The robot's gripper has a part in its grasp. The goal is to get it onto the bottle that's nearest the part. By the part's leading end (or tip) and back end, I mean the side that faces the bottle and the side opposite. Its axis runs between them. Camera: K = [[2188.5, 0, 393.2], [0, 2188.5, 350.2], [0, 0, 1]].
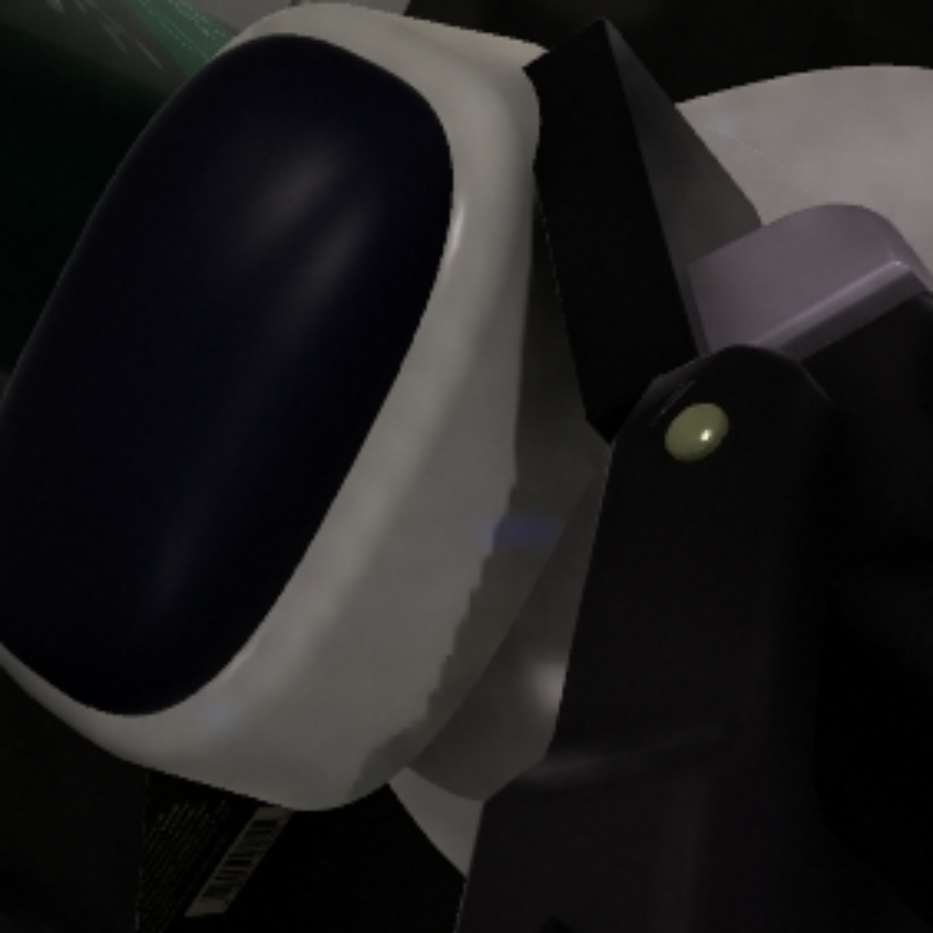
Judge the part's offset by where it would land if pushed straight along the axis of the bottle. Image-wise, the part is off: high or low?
Low
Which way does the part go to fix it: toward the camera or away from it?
Toward the camera, 2 mm.
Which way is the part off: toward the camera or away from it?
Away from the camera, 2 mm.
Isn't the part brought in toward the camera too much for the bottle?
No
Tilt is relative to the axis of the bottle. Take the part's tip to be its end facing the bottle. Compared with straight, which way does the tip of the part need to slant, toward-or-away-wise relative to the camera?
Toward the camera
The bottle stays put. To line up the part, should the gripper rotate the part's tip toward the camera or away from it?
Rotate the tip 2° toward the camera.
